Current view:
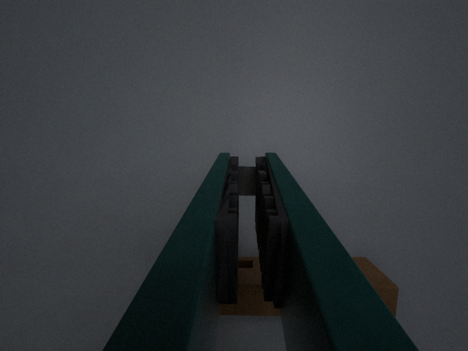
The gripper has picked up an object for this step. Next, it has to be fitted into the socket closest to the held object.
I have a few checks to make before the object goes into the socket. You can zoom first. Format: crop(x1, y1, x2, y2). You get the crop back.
crop(150, 110, 330, 290)
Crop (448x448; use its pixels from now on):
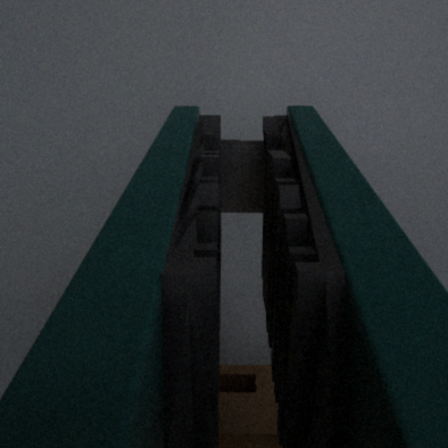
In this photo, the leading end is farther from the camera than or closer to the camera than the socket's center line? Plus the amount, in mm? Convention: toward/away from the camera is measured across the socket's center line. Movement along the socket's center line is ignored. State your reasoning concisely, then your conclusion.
Leading end at (239, 206), socket at (229, 383)
Gap along the axis ≈ 32.7 mm
Pushed straight in, it lands at (242, 376)
Its miss has a component of 6.7 px farther from the camera
Scale that way ≈ 3.17 px/mm
Offset = 6.7 / 3.17 = 2.1 mm
Final answer: 2.1 mm farther
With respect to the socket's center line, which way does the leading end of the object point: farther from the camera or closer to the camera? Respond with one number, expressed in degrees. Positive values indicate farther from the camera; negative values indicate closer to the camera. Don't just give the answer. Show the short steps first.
If it were straight, the object would be seen about 76° from end-on
It's seen about 60° from end-on
Its tail end leans 76 - 60 = 16° closer to the camera, so its leading end points farther from the camera
Final answer: 16
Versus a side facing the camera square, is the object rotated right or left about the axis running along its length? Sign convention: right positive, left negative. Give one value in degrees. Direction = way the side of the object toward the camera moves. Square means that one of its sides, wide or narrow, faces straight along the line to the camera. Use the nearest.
1
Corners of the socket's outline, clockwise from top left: (203, 374), (255, 374), (256, 392), (201, 392)
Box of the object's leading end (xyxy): [213, 199, 265, 213]
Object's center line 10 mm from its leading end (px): (239, 154)
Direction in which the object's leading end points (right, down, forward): [0.02, 0.91, 0.42]
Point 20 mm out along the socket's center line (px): (227, 279)
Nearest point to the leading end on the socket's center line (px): (225, 209)
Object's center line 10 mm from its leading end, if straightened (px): (238, 149)
